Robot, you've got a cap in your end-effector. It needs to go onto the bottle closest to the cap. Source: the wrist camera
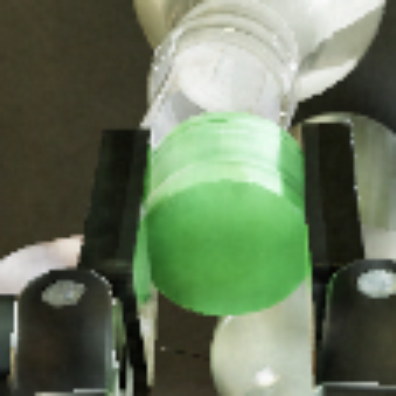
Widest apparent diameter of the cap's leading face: 166 px
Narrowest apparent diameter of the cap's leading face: 134 px
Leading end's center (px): [227, 180]
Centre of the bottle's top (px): [206, 136]
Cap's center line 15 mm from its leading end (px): [226, 241]
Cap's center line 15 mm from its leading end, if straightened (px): [213, 229]
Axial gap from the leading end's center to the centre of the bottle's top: 3.6 mm
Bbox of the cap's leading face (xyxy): [144, 110, 310, 244]

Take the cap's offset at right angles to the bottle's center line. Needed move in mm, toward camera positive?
4.3 mm

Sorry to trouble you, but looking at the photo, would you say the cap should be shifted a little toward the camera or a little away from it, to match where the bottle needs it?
toward

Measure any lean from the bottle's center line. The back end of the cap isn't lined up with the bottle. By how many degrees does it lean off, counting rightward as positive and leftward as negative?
+9°

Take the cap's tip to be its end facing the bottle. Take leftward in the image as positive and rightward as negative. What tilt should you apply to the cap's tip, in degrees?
-9°

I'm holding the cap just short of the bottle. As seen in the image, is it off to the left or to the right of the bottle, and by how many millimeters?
To the right, 5.0 mm
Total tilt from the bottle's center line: 11°
